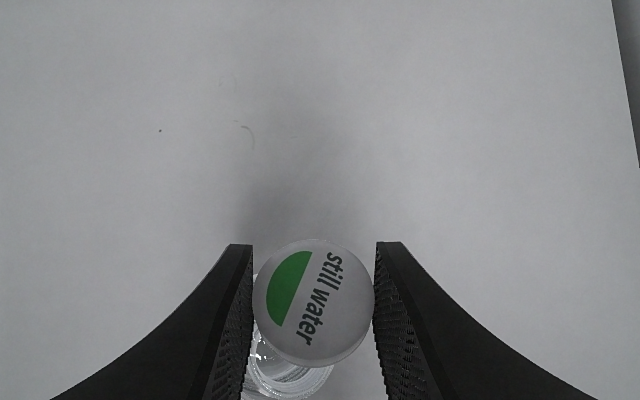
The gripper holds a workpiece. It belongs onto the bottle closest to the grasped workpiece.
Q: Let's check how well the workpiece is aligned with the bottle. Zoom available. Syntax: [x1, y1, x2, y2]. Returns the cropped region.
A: [170, 140, 430, 400]
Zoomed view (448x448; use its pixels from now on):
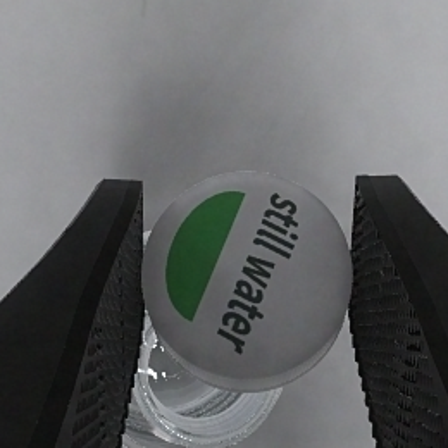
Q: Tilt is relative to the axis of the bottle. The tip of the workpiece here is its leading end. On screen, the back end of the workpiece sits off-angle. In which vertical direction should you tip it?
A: Down
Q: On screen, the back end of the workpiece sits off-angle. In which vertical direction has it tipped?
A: Up
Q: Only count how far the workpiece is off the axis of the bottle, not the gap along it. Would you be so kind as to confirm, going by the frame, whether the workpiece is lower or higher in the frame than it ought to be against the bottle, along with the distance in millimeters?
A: Higher, 14 mm
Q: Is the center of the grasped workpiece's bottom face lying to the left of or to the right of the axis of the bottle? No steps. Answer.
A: right
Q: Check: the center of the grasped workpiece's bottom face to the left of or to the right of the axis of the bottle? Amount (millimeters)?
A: right, 4 mm
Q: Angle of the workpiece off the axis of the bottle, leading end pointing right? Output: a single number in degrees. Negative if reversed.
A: +9
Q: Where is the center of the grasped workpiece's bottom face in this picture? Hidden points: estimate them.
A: (247, 288)
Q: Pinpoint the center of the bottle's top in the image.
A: (210, 370)
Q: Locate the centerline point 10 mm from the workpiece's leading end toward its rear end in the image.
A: (247, 270)
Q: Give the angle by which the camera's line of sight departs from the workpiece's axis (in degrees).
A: 15 degrees
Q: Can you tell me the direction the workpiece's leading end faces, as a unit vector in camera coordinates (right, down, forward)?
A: [0.00, 0.47, 0.88]
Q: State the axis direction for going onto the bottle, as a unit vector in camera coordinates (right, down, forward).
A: [-0.17, 0.21, 0.96]
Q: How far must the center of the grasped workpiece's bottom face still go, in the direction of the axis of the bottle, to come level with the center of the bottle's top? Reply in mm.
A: Hard to tell when looking along the axis: about 16 to 32 mm. A look from the side would help.
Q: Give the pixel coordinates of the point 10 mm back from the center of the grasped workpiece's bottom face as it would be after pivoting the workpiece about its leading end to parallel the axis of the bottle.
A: (258, 289)
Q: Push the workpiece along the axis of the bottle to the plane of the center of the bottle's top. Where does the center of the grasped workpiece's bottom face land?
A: (231, 287)
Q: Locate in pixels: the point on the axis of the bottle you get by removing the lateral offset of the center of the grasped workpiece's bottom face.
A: (223, 383)
